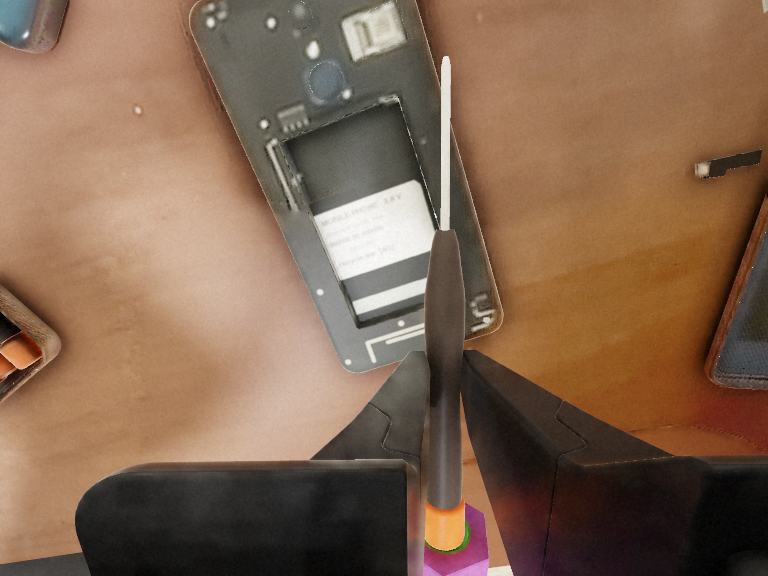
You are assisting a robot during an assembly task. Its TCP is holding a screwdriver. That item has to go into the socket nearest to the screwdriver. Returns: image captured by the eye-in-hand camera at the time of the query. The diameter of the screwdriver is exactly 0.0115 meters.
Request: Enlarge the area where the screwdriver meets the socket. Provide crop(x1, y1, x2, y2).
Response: crop(330, 366, 540, 576)
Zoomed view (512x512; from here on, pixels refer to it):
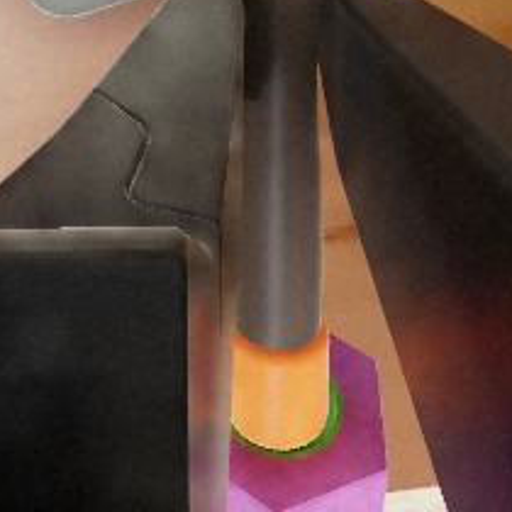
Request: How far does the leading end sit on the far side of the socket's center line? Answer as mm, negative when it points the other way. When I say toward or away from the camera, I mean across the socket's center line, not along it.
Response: -4.1
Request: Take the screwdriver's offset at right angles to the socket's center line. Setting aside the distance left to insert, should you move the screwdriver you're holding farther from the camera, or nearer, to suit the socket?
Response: Farther
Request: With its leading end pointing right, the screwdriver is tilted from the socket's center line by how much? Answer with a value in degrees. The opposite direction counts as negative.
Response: 5
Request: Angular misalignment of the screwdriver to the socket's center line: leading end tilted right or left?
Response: Right
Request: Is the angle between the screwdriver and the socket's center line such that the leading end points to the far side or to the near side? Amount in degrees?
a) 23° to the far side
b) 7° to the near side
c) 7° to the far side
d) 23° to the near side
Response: b
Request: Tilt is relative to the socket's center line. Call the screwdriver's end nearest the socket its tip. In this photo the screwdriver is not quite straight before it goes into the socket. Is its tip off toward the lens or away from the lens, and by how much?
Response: Toward the lens, 7°
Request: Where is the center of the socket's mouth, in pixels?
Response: (276, 396)
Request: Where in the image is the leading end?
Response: (276, 414)
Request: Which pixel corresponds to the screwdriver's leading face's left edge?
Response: (225, 406)
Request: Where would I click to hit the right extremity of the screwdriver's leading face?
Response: (328, 422)
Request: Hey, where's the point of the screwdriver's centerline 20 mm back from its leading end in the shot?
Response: (277, 258)
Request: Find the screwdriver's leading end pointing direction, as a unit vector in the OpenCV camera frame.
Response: [0.03, 0.98, 0.20]
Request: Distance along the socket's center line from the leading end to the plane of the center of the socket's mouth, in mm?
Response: 2.1 mm
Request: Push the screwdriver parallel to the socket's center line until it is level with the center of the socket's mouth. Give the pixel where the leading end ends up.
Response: (274, 427)
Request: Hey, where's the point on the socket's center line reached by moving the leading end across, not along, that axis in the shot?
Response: (277, 383)
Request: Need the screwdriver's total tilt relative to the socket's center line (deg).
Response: 9
